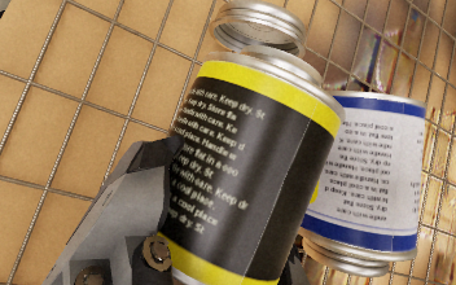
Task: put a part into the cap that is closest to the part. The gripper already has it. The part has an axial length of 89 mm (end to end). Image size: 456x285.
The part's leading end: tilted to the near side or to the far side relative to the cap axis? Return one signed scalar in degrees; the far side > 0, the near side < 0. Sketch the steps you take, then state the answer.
If it were straight, the part would be seen about 72° from end-on
It's seen about 71° from end-on
Its back end leans 72 - 71 = 1° to the near side, so its leading end points to the far side
So: 1
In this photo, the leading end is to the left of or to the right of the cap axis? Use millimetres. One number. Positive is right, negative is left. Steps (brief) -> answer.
Leading end at [280, 67], cap at [255, 44]
Gap along the axis ≈ 9.7 mm
Pushed straight in, it lands at [285, 48]
Its miss has a component of 30.4 px right
Scale that way ≈ 2.07 px/mm
Offset = 30.4 / 2.07 = 14.7 mm
So: 14.7
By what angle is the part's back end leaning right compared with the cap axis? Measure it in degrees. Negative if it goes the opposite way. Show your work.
Leading end at [280, 67]
50 mm back along its center line: [236, 166]
If it were straight, that would be at [251, 172]
The difference has a component of 16.8 px left
At about 2.28 px/mm, that's 16.8 / 2.28 = 7.4 mm
Its back end leans asin(7.4 / 50) = 9° that way, so its leading end points right
So: -9
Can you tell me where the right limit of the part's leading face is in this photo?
[320, 84]
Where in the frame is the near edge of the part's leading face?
[287, 52]
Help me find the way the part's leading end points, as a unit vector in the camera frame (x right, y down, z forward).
[0.43, -0.89, 0.16]
